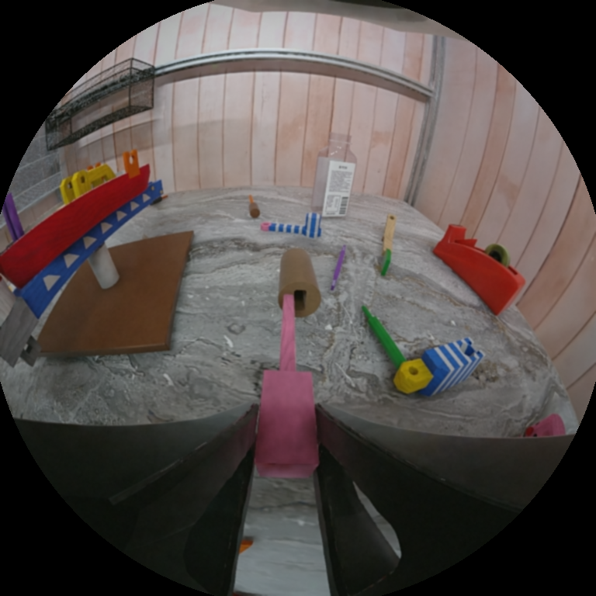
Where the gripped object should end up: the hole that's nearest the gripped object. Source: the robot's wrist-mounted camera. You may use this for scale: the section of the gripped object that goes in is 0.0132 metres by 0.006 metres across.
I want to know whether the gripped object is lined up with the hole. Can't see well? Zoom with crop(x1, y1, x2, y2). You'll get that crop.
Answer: crop(220, 250, 330, 360)
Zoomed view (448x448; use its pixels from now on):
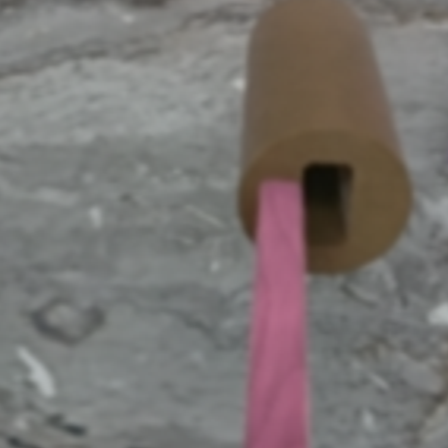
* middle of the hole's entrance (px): [325, 206]
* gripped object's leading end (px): [279, 208]
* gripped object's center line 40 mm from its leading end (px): [274, 404]
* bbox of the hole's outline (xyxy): [298, 162, 354, 247]
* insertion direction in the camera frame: [-0.05, -0.52, 0.85]
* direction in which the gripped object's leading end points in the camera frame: [-0.02, -0.51, 0.86]
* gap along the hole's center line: 0.3 mm
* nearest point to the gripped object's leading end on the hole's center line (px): [326, 207]
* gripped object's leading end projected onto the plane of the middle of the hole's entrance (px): [279, 207]
